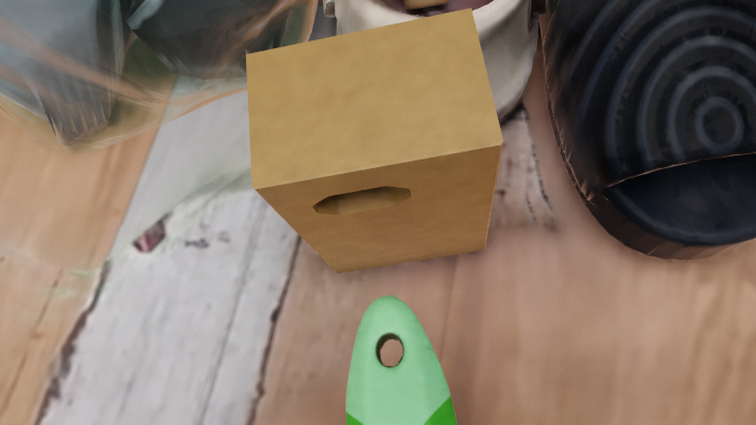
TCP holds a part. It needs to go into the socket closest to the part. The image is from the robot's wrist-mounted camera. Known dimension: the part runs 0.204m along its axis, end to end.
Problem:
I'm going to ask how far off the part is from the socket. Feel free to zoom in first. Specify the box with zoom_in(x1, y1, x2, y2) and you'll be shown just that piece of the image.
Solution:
zoom_in(220, 105, 540, 425)
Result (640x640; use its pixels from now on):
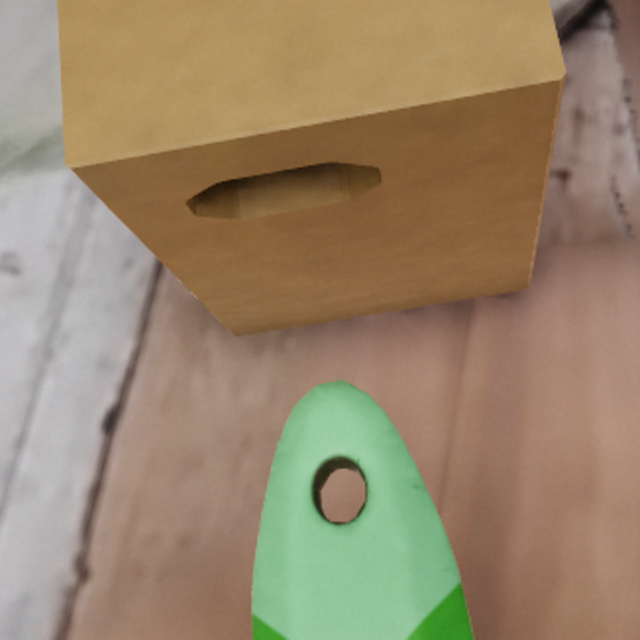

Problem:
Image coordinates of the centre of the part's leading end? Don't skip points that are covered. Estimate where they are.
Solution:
(330, 385)

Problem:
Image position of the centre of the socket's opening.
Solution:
(284, 192)

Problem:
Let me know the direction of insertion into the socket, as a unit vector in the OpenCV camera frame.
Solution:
[-0.13, -0.93, 0.35]

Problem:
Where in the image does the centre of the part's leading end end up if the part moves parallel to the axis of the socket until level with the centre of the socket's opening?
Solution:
(303, 181)

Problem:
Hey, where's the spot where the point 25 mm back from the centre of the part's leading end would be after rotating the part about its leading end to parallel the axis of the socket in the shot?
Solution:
(356, 575)

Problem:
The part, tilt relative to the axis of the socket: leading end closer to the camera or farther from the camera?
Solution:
farther

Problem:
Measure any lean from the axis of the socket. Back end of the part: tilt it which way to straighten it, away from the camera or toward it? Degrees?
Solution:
Away from the camera, 9°

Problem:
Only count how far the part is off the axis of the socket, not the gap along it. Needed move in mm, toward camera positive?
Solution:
-3.4 mm

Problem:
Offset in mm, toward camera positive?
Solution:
3.4 mm

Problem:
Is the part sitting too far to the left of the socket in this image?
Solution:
No
